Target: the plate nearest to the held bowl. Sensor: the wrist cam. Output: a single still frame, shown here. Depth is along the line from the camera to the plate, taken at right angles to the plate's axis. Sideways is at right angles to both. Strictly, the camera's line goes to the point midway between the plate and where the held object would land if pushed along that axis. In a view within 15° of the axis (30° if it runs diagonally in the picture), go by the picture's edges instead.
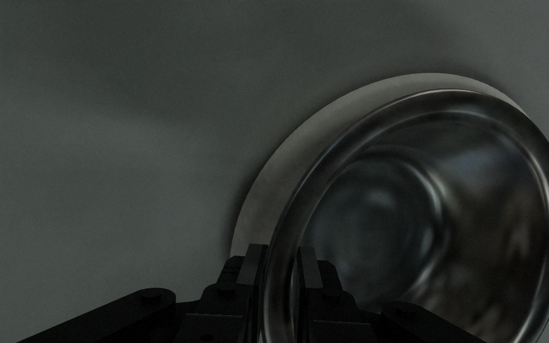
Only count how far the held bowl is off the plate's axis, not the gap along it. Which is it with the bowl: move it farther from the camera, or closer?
Move it farther from the camera, 31 mm.
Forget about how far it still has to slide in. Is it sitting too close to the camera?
Yes
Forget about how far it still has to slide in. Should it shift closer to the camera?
No
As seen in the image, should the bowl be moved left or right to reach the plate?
Right
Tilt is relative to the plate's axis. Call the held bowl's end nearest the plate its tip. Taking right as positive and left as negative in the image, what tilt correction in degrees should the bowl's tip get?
10°
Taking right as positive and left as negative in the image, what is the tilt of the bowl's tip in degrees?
-10°
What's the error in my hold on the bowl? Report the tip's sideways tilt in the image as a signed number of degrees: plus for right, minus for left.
-10°
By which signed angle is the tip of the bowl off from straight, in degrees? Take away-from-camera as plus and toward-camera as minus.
+2°
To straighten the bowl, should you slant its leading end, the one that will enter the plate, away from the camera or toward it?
toward
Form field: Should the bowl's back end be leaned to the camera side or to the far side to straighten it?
The back end should be leaned 2° to the far side.
